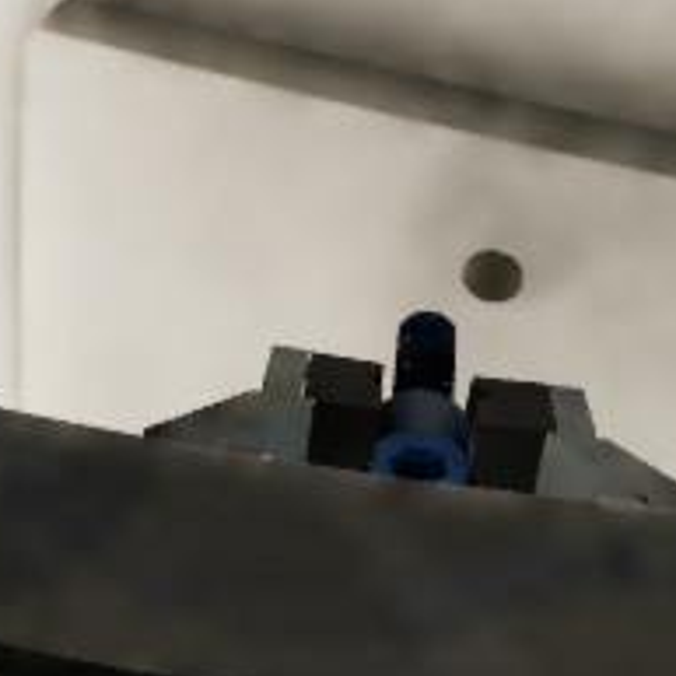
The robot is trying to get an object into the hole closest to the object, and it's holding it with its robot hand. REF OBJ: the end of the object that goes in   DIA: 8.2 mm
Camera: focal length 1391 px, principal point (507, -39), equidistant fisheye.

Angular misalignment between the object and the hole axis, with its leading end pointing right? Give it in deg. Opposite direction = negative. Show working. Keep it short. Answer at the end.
Leading end at (427, 331)
20 mm back along its center line: (419, 424)
If it were straight, that would be at (399, 421)
The difference has a component of 20.3 px right
At about 7.83 px/mm, that's 20.3 / 7.83 = 2.6 mm
Its rear end leans asin(2.6 / 20) = 7° that way, so its leading end points left
Answer: -7
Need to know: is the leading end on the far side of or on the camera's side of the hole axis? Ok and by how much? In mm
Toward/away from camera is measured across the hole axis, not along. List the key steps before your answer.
Leading end at (427, 331), hole at (492, 277)
Gap along the axis ≈ 12.9 mm
Pushed straight in, it lands at (442, 281)
Its miss has a component of 16.9 px away from the camera
Scale that way ≈ 5.53 px/mm
Offset = 16.9 / 5.53 = 3.1 mm
Answer: 3.1 mm to the far side
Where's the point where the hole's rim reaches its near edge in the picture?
(499, 252)
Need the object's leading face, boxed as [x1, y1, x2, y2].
[397, 308, 456, 354]
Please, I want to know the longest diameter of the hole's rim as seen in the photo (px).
62
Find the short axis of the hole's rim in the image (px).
50
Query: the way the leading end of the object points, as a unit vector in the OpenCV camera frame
[0.00, -0.37, 0.93]
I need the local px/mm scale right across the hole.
6.8
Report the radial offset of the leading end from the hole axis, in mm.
7.6
